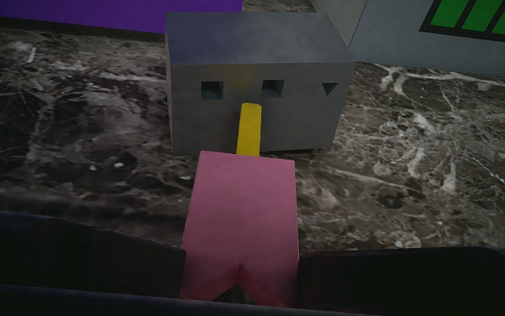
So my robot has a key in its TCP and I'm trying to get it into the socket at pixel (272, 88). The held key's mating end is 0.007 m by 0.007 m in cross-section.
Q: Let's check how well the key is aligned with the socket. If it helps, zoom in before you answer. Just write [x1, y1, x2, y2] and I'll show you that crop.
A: [190, 50, 320, 180]
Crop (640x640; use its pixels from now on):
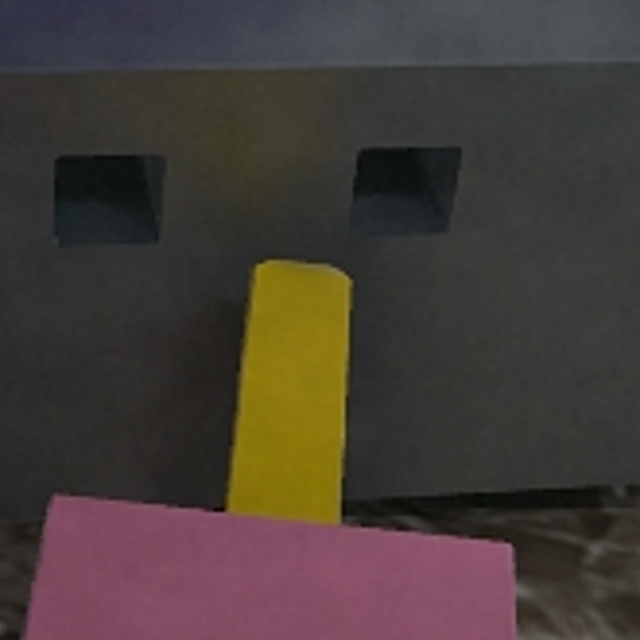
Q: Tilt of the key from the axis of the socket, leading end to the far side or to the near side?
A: Far side
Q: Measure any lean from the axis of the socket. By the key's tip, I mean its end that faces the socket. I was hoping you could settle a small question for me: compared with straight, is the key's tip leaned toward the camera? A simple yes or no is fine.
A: No
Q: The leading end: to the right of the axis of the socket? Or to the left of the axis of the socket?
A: Left
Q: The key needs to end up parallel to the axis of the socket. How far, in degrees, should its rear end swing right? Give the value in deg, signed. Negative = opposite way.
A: 11
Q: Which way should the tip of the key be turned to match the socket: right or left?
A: Left
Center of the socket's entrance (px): (404, 192)
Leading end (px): (298, 288)
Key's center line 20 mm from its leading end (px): (285, 456)
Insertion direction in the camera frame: [-0.19, -0.69, 0.70]
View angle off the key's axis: 33°
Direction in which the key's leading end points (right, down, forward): [0.04, -0.63, 0.78]
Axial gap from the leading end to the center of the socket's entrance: 6 mm
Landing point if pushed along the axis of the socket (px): (283, 239)
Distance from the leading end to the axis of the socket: 10 mm
